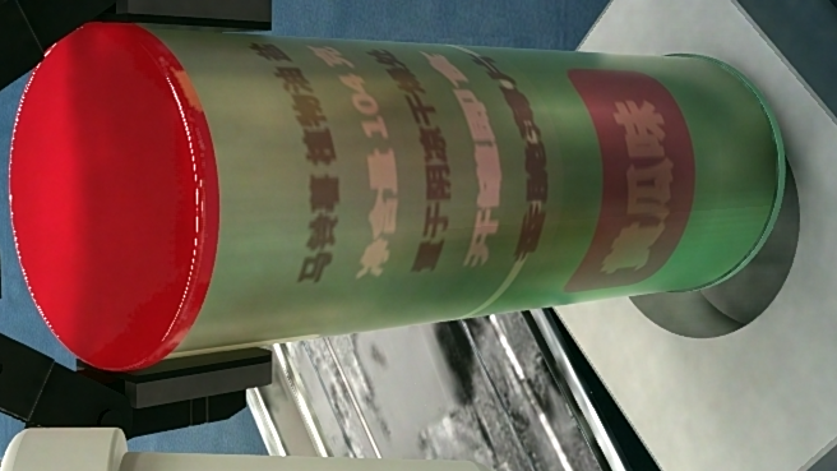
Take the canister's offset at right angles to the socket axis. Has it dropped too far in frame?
No

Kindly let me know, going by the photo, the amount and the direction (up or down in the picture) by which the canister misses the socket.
Up, 13 mm

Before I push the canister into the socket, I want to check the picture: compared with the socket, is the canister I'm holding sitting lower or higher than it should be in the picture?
higher

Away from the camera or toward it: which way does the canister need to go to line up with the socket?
toward

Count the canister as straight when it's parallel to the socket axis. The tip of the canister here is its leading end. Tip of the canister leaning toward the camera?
No

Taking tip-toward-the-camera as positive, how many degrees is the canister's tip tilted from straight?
-5.1 degrees

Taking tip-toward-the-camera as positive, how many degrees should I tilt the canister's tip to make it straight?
5.1 degrees
